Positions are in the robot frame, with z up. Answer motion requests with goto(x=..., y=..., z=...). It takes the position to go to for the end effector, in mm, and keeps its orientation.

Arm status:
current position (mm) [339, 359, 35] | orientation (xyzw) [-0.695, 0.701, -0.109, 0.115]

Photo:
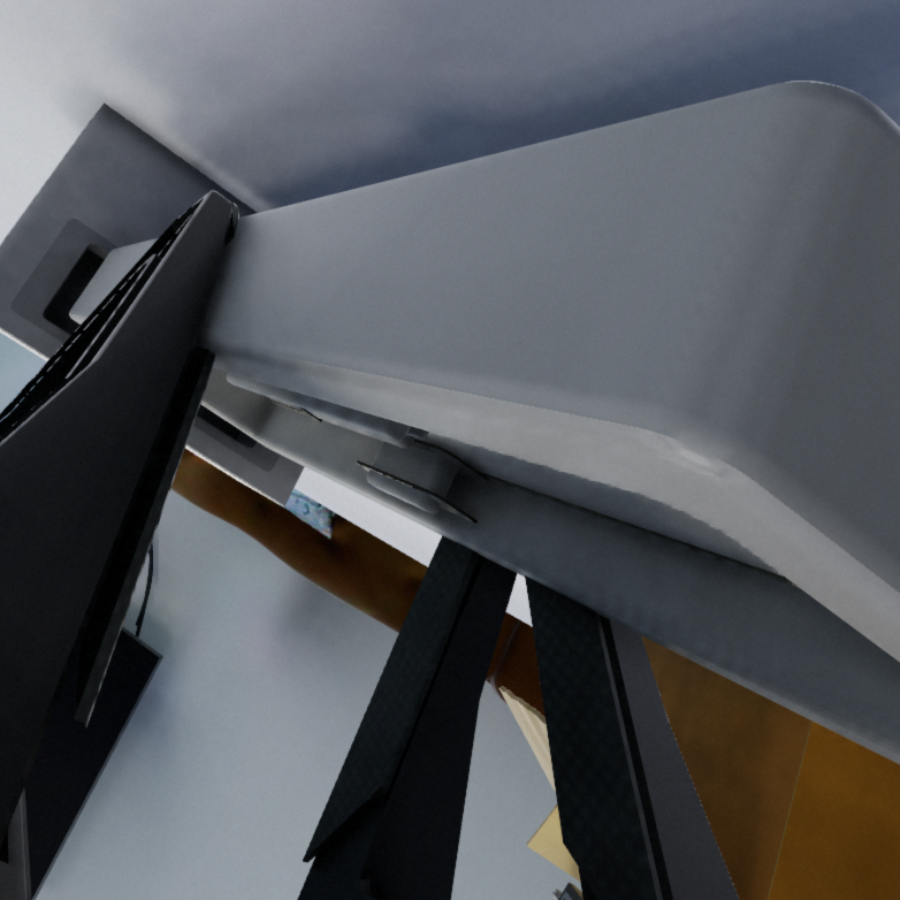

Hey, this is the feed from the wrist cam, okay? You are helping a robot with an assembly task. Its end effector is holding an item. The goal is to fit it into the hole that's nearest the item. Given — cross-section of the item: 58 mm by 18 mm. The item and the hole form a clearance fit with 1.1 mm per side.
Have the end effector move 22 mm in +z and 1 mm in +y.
goto(x=339, y=360, z=57)
